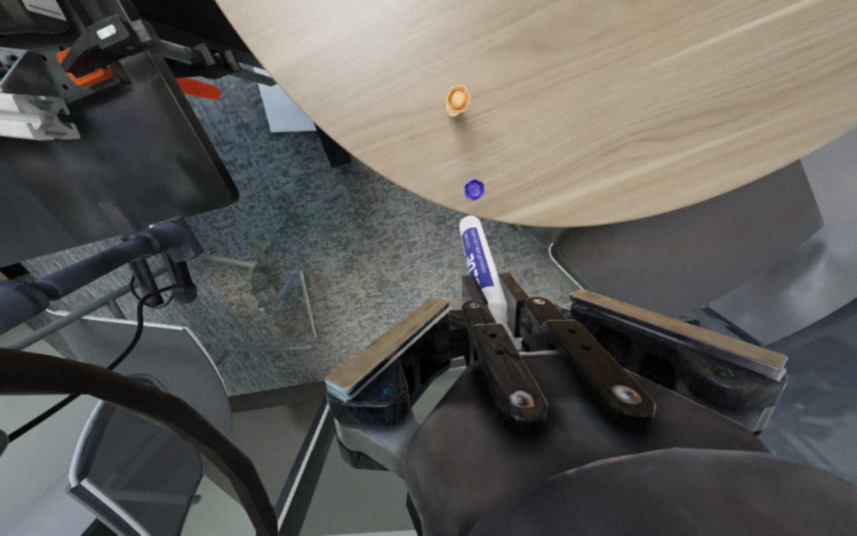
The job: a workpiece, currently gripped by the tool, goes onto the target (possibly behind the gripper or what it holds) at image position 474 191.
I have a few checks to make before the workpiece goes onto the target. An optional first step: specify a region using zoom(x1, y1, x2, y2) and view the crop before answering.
zoom(420, 170, 520, 270)
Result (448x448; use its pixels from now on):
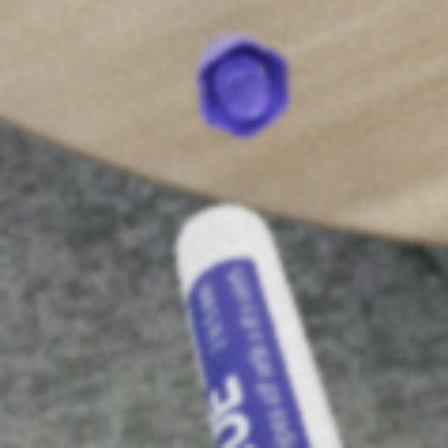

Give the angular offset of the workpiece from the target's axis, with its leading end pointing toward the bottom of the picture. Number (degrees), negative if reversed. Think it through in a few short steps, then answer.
Leading end at (222, 246)
50 mm back along its center line: (271, 423)
If it were straight, that would be at (253, 357)
The difference has a component of 69.5 px toward the bottom of the picture
At about 6.23 px/mm, that's 69.5 / 6.23 = 11.2 mm
Its back end leans asin(11.2 / 50) = 13° that way, so its leading end points toward the top of the picture
=> -13

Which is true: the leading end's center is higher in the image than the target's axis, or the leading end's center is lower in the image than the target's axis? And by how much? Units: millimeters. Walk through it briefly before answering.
Leading end at (222, 246), target at (246, 95)
Gap along the axis ≈ 38.4 mm
Pushed straight on, it lands at (206, 187)
Its miss has a component of 92.7 px toward the bottom of the picture
Scale that way ≈ 4.91 px/mm
Offset = 92.7 / 4.91 = 18.9 mm
=> 18.9 mm lower

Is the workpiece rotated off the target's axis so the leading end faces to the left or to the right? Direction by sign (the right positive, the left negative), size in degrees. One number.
-4
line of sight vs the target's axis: 13°
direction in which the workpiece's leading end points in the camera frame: [-0.03, -0.65, 0.76]
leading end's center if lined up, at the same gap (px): (270, 142)
